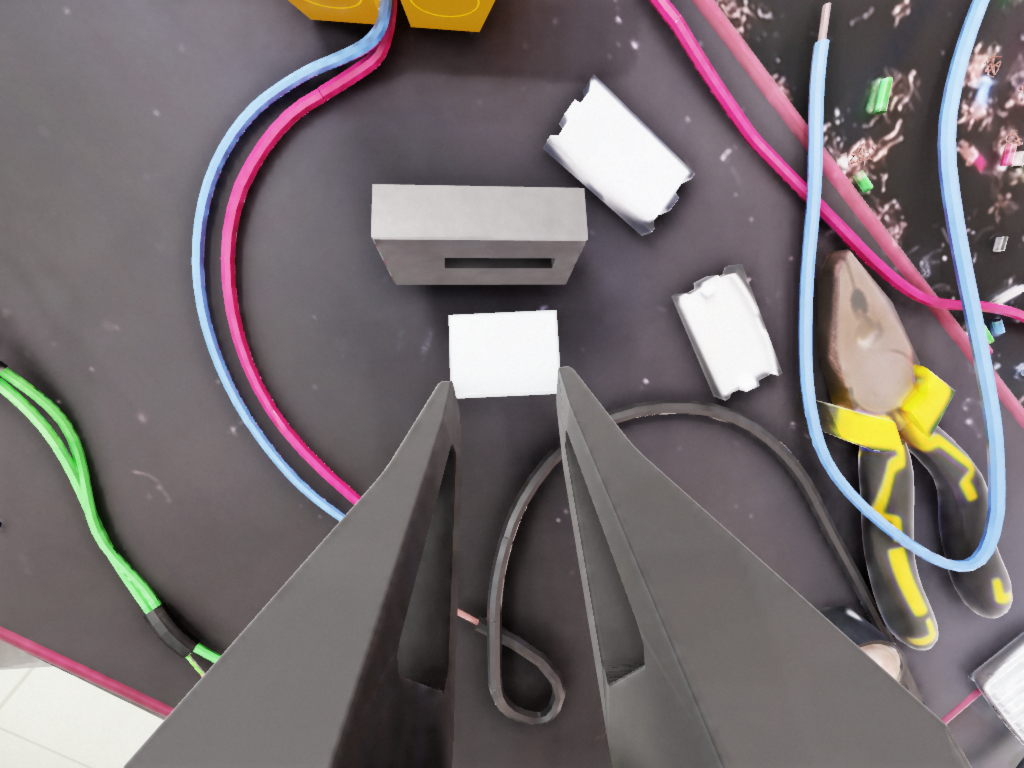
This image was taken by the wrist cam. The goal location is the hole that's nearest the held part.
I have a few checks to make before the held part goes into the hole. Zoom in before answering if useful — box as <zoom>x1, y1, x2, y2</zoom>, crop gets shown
<zoom>390, 130, 660, 400</zoom>
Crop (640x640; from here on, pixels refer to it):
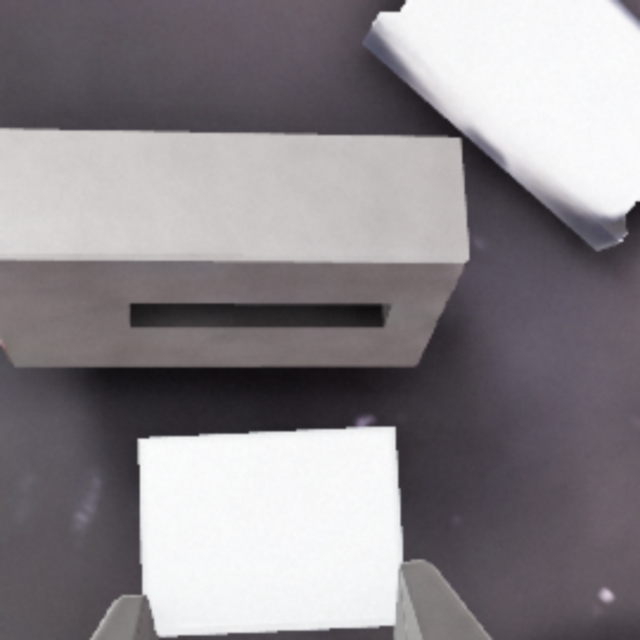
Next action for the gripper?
Swing the held part's rear end 2 degrees nearer to the camera, pivoting on its leading end. Turn it 5 degrees clockwise, as seen from its rear end. Move the held part 6.8 mm further from the camera. Then push it straight in.
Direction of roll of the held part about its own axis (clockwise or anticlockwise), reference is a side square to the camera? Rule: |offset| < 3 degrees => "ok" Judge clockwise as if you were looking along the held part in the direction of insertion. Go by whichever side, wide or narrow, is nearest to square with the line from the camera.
ok
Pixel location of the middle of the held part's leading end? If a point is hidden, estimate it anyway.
(267, 436)
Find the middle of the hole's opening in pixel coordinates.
(259, 316)
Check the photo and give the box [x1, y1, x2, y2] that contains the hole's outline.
[125, 303, 392, 327]
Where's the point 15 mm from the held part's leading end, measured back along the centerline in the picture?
(273, 572)
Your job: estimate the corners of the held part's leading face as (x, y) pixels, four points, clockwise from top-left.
(138, 438), (394, 426), (392, 433), (142, 445)
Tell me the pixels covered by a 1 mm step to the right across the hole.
8.4
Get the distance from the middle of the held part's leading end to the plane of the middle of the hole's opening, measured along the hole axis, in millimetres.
17.5
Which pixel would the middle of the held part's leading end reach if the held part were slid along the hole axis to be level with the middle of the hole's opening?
(262, 287)
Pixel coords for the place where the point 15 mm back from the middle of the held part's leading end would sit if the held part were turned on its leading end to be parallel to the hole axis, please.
(271, 571)
